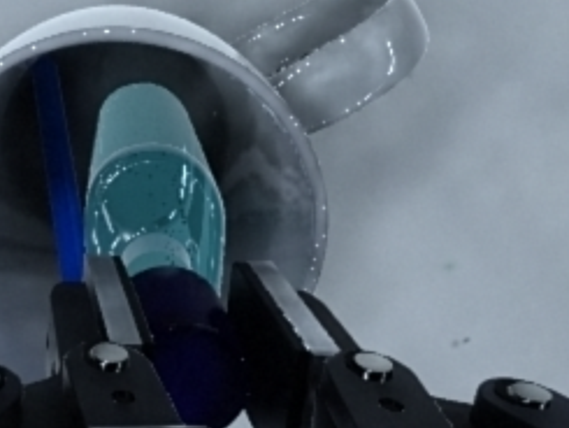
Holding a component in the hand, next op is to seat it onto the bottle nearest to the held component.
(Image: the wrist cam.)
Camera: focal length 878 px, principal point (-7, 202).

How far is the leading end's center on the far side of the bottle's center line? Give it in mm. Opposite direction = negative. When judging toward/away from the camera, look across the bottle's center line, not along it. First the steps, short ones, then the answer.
Leading end at (164, 316), bottle at (155, 267)
Gap along the axis ≈ 19.3 mm
Pushed straight on, it lands at (160, 278)
Its miss has a component of 11.6 px to the far side
Scale that way ≈ 4.22 px/mm
Offset = 11.6 / 4.22 = 2.7 mm
Answer: 2.7
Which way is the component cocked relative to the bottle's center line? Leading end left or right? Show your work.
Leading end at (164, 316)
20 mm back along its center line: (178, 368)
If it were straight, that would be at (169, 365)
The difference has a component of 8.8 px right
At about 5.73 px/mm, that's 8.8 / 5.73 = 1.5 mm
Its rear end leans asin(1.5 / 20) = 4° that way, so its leading end points left
Answer: Left
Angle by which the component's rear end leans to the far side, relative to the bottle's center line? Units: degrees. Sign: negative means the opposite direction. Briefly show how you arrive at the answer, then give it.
If it were straight, the component would be seen about 26° from end-on
It's seen about 28° from end-on
Its rear end leans 28 - 26 = 2° to the far side, so its leading end points to the near side
Answer: 2
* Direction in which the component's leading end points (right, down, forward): [0.06, -0.34, 0.94]
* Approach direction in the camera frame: [0.14, -0.31, 0.94]
